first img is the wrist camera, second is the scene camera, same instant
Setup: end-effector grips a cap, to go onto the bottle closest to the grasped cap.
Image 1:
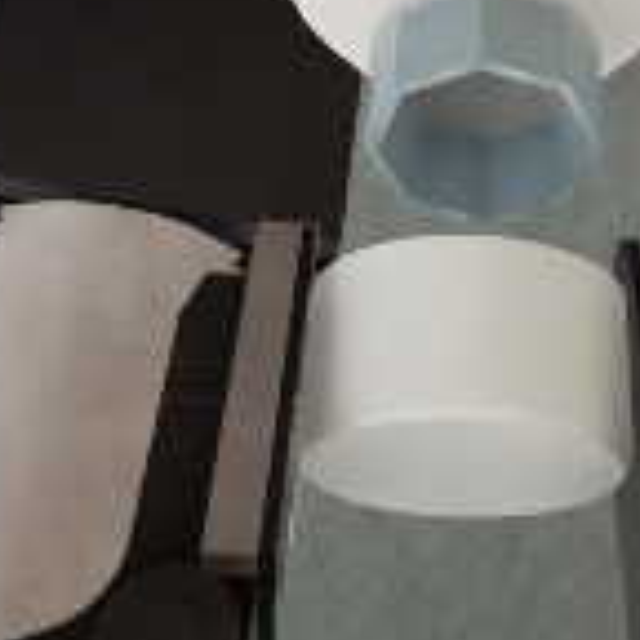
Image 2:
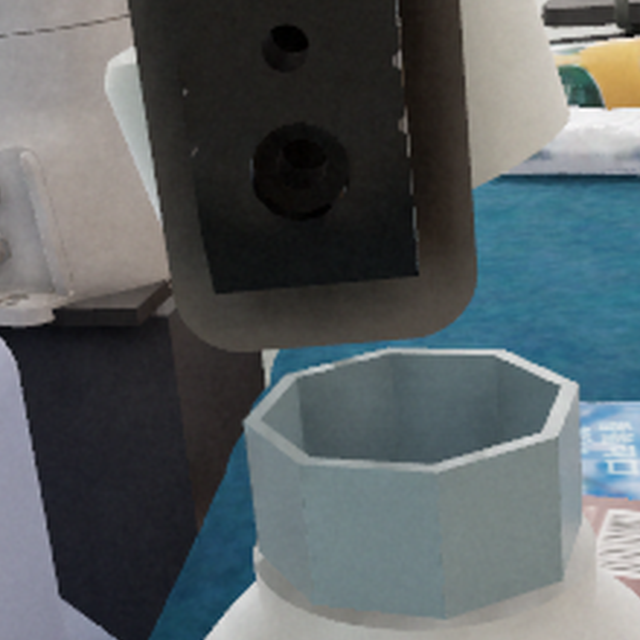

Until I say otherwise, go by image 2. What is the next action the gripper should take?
Tilt the cap's back end 14 degrees to the right, pivoting on its leading end. Shift the cap 3 mm to the right and 2 mm nearer to the camera. Then push it straight on.
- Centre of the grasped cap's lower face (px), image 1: [468, 304]
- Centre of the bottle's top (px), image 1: [485, 147]
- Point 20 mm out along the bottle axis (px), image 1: [483, 283]
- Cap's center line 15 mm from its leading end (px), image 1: [463, 446]
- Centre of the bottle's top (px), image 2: [409, 402]
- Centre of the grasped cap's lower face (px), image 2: [363, 179]
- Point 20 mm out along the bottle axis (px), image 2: [394, 190]
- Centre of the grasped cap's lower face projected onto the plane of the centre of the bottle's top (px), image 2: [381, 398]
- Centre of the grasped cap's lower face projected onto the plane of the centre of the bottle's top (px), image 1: [471, 160]
